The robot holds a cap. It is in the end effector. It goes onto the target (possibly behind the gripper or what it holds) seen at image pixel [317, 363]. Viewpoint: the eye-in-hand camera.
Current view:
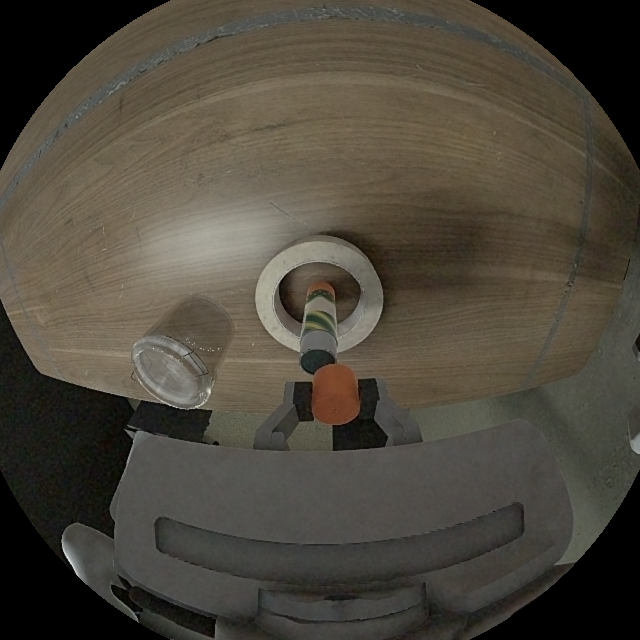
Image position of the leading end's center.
[334, 381]
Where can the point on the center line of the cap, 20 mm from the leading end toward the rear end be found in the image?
[335, 405]
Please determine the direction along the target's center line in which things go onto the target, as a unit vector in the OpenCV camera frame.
[0.02, -0.53, 0.85]
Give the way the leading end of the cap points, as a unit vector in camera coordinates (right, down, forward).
[0.02, -0.45, 0.89]
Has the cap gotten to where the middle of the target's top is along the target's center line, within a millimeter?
No
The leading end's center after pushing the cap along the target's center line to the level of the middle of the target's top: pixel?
[333, 368]
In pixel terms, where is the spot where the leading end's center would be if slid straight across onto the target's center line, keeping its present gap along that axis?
[317, 375]
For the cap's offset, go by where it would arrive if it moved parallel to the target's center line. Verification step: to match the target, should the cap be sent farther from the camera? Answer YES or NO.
NO
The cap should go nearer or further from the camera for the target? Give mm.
Nearer, 4.7 mm.
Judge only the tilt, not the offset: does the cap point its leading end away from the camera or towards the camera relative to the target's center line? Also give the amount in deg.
Away, 5.2°
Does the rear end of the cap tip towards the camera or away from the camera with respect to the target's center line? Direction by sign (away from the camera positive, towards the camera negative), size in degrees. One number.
-5.2
